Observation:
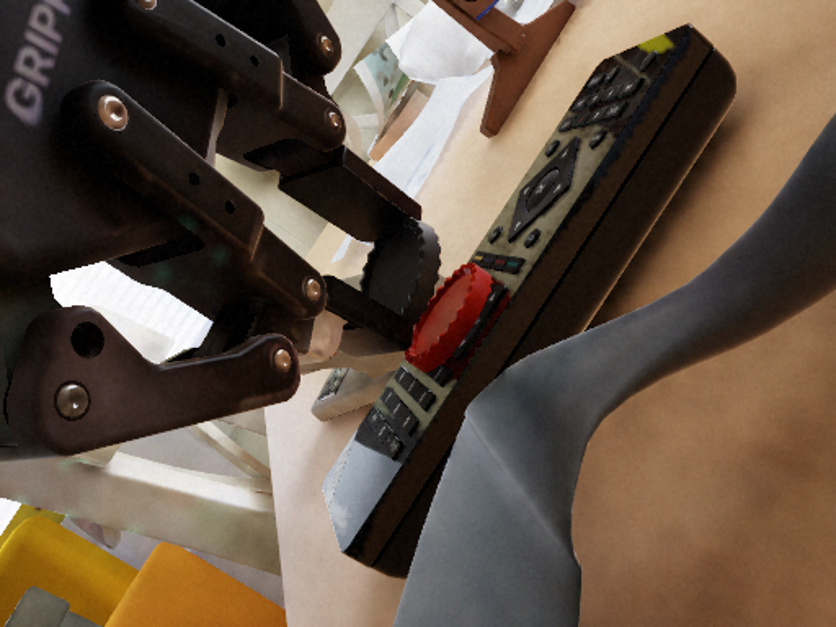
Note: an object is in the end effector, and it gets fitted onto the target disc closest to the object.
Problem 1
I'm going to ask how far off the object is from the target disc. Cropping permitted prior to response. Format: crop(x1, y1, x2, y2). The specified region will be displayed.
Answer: crop(310, 180, 510, 380)
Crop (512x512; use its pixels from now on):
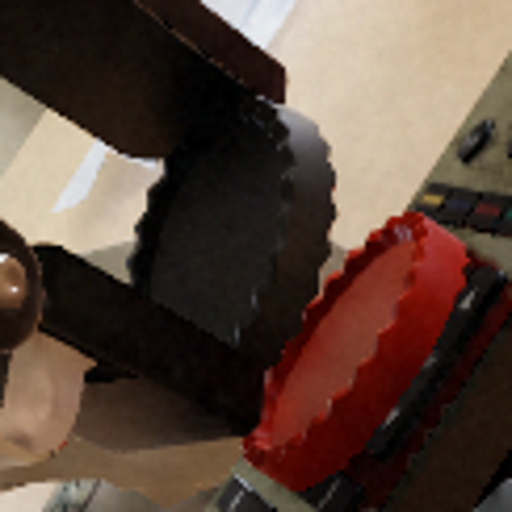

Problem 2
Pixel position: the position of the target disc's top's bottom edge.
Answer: (242, 461)

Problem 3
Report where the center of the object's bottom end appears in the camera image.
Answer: (250, 256)

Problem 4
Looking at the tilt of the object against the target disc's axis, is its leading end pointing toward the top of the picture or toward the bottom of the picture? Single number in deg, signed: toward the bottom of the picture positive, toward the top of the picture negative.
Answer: -13

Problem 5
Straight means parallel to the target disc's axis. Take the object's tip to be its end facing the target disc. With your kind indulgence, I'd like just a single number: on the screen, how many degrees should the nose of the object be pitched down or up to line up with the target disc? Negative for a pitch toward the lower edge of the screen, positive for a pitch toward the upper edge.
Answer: -13°

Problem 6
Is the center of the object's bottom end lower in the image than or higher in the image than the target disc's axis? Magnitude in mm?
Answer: 2.4 mm higher

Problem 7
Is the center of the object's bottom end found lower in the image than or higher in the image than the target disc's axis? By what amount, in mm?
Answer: 2.4 mm higher

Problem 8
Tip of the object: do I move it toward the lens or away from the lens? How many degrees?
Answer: Toward the lens, 18°

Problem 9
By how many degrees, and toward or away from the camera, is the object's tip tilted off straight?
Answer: 18 degrees, away from the camera.

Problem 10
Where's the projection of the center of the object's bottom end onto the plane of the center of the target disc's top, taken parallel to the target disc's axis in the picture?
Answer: (335, 313)

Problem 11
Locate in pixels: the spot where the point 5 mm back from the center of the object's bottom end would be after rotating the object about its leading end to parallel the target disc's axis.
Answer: (212, 231)

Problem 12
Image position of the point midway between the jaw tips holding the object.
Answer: (208, 264)

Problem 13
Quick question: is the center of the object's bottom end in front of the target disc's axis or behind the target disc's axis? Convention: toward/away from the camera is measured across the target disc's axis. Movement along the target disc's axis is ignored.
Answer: behind

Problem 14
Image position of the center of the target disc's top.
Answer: (328, 334)

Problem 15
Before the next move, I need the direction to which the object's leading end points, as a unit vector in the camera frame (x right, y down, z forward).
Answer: [0.82, 0.26, 0.51]

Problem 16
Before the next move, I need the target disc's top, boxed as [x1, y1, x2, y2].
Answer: [240, 207, 423, 464]

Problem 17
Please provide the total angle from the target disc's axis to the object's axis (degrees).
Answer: 22
